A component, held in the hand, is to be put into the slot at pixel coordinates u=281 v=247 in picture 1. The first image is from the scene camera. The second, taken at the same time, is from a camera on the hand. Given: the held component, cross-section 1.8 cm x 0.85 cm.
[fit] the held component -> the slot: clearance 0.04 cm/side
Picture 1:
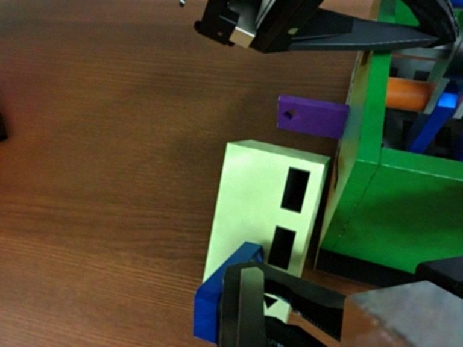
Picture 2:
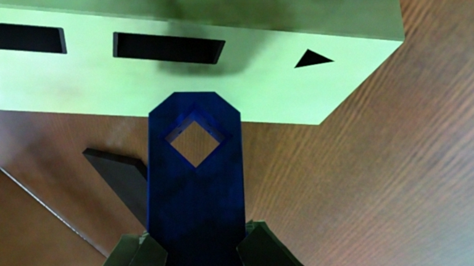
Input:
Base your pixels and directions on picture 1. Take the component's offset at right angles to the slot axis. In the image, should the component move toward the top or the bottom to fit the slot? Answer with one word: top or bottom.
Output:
top
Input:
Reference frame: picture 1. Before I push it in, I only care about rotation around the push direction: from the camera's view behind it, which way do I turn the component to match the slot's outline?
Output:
Clockwise
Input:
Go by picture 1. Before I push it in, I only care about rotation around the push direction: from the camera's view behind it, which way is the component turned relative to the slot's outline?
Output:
Counterclockwise
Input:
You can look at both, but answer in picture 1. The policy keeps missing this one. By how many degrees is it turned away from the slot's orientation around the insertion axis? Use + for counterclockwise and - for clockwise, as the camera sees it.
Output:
8°
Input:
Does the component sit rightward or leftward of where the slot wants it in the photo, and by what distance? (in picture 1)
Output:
Leftward, 11.2 mm
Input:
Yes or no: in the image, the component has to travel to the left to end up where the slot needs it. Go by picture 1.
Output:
No
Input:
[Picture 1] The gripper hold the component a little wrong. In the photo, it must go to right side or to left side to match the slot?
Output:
Right side
